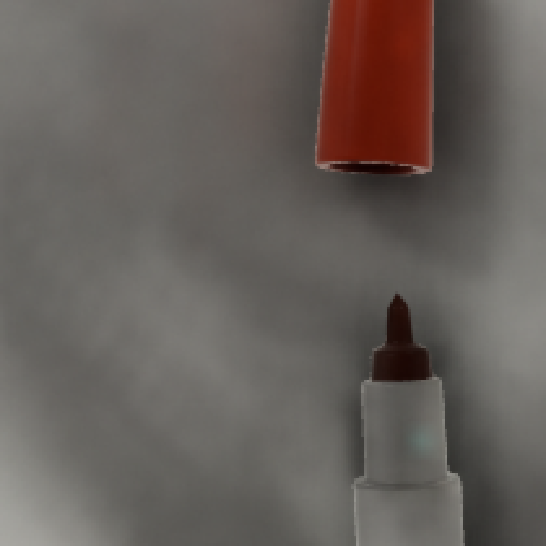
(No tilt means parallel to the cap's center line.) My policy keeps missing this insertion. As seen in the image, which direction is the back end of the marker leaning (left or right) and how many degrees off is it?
Right, 5 degrees
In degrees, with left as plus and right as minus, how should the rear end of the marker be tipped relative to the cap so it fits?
+5°
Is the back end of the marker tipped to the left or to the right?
right
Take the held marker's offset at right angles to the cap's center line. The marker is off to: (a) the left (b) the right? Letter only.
b
